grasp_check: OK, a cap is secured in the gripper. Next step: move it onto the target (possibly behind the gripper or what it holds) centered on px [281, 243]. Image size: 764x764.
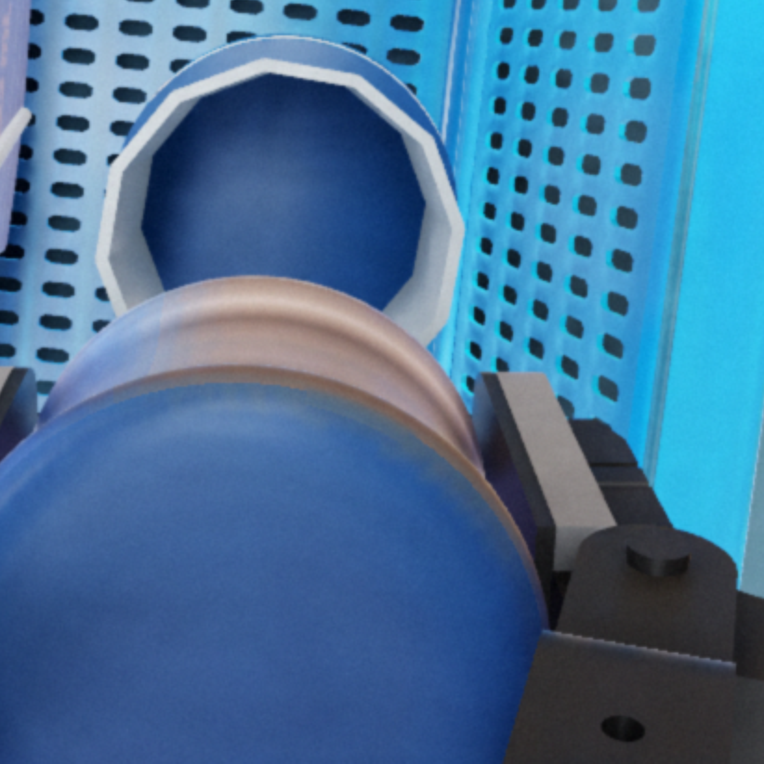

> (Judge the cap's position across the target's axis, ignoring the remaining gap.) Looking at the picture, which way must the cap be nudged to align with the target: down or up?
Up

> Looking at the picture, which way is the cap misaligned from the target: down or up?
Down

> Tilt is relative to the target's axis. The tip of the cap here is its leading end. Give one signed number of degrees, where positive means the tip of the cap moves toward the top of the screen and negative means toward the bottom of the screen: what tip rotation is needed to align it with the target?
-6

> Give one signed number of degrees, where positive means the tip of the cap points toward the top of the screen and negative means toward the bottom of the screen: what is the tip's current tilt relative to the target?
6

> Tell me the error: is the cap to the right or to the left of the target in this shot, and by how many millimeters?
To the left, 2.6 millimeters
